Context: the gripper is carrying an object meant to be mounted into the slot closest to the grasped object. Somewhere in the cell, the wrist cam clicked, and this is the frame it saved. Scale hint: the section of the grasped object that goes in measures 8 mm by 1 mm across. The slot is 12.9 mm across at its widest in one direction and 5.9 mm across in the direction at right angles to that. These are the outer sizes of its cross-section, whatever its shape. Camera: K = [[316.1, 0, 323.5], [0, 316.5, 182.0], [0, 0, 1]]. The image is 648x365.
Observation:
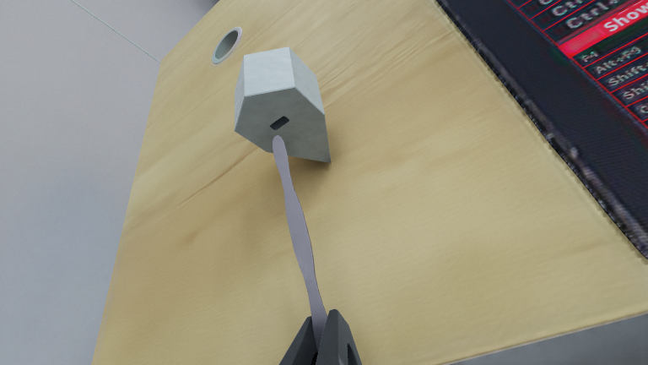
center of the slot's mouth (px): (279, 123)
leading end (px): (276, 135)
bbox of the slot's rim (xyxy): [268, 115, 290, 130]
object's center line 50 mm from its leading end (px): (295, 216)
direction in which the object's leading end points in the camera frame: [-0.26, -0.88, 0.41]
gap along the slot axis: 18.9 mm
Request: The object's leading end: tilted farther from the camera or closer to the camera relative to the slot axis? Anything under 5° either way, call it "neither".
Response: closer
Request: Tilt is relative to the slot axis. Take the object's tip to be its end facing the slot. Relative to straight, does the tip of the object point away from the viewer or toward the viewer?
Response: toward
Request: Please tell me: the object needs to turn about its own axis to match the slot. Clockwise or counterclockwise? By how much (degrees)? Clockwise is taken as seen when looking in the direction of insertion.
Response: counterclockwise, 9°
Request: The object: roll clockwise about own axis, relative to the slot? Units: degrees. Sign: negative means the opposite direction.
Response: 9
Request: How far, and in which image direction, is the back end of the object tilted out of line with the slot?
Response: 7° to the right
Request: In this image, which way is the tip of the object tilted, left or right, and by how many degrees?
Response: Left, 7 degrees
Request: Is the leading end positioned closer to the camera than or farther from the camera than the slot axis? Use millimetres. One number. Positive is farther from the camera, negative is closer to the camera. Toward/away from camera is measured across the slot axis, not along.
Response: -8.6
